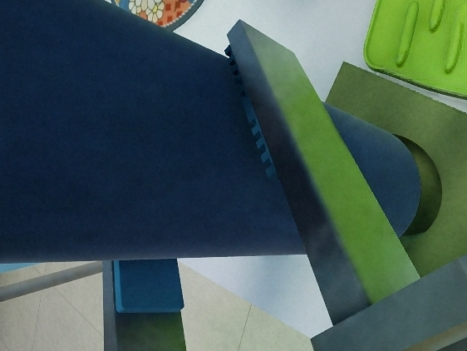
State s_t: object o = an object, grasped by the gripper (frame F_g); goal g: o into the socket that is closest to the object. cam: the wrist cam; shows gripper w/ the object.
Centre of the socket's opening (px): x=381, y=189
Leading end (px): x=360, y=188
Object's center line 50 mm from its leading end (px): x=301, y=176
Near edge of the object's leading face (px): x=419, y=170
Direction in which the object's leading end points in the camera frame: [0.66, 0.17, 0.73]
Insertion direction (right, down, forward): [0.57, -0.02, 0.82]
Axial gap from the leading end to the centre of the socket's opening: 34.2 mm
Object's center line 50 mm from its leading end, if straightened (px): x=314, y=200
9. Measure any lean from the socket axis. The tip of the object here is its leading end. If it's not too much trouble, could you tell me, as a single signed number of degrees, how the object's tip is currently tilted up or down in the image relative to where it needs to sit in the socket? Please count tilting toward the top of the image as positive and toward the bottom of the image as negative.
-13°
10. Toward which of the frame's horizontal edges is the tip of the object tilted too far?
Toward the bottom edge
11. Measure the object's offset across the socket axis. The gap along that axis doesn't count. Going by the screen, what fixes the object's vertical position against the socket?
Bring it lower
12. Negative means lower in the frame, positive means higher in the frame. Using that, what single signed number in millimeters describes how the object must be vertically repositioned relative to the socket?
-3.5 mm
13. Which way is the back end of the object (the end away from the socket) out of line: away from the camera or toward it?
Away from the camera
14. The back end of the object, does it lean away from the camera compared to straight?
Yes
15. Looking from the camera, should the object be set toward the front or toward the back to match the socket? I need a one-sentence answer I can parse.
It should be set toward the back.
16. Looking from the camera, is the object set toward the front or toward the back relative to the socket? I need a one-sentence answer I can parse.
It is set toward the front.
